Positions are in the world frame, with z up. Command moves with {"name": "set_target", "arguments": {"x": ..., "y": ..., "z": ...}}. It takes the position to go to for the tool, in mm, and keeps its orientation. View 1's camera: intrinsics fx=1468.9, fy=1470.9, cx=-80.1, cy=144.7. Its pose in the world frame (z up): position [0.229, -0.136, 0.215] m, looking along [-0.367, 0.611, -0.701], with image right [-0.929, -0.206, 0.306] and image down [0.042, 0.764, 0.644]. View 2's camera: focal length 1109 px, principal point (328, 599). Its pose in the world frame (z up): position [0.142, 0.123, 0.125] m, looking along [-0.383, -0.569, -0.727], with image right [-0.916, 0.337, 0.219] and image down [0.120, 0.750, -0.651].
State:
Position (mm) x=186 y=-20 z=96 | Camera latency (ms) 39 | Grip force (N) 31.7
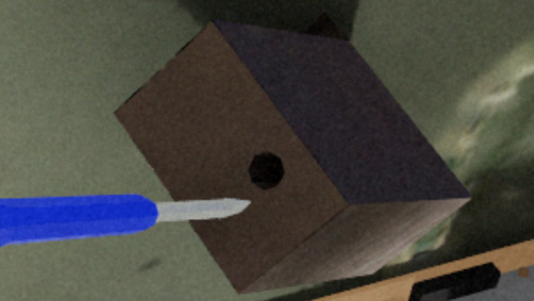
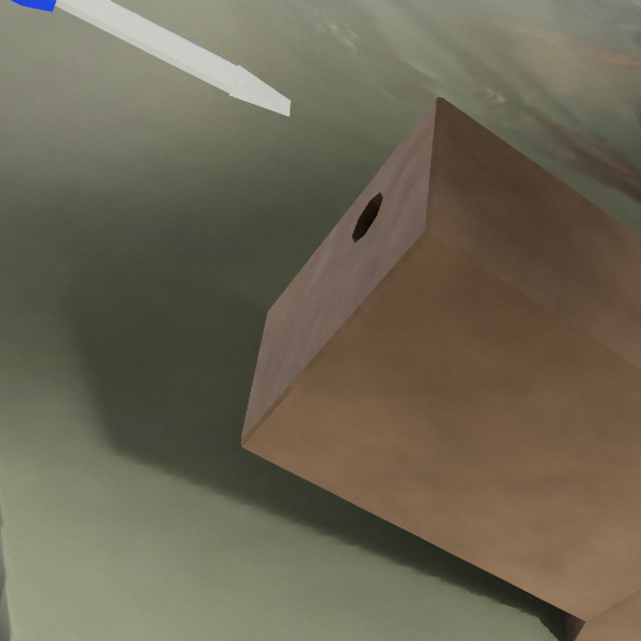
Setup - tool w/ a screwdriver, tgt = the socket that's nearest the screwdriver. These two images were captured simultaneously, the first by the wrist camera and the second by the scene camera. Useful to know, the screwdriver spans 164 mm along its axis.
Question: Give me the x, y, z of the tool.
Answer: x=186 y=-20 z=96
